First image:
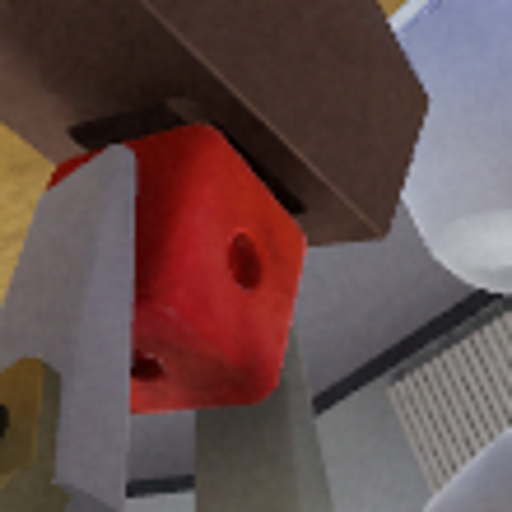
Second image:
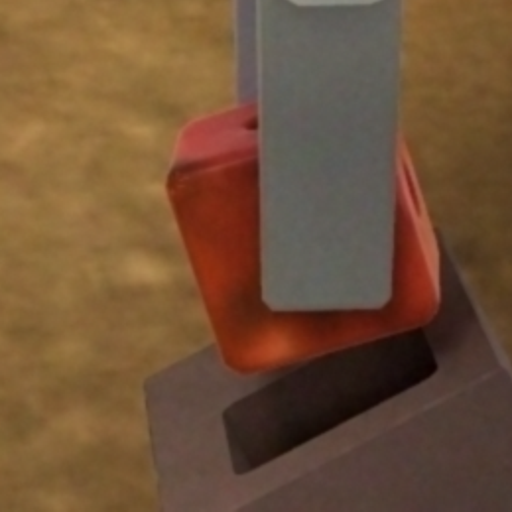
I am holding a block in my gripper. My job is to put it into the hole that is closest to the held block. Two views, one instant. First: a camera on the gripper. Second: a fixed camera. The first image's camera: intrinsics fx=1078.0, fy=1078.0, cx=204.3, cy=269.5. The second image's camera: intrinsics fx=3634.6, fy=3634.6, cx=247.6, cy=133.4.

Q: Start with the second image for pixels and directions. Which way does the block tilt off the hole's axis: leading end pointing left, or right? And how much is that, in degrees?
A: 10° left
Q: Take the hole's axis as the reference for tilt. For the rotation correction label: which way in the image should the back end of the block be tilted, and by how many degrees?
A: Left, 10°
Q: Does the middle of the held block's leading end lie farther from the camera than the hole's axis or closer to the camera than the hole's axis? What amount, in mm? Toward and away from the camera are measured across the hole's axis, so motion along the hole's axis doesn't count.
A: 2.2 mm farther
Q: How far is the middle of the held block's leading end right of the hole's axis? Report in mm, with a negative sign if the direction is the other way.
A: 6.7
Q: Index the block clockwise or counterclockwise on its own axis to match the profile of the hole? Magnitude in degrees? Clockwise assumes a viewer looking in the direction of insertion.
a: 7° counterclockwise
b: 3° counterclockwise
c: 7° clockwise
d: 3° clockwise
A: a
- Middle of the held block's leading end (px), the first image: (184, 195)
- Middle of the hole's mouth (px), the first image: (184, 170)
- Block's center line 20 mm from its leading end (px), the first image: (156, 292)
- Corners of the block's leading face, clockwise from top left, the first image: (54, 156), (211, 112), (312, 234), (162, 263)
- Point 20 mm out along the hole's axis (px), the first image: (145, 264)
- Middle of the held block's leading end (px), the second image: (338, 322)
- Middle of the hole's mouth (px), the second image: (327, 391)
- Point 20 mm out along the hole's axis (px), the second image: (266, 281)
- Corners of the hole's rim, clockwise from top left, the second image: (220, 409), (413, 308), (440, 372), (235, 479)
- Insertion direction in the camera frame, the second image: [0.46, 0.85, 0.23]
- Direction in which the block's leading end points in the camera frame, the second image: [0.30, 0.93, 0.22]
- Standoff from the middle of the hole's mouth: 8.2 mm
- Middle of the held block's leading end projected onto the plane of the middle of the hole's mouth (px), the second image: (363, 366)
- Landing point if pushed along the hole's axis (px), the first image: (200, 157)
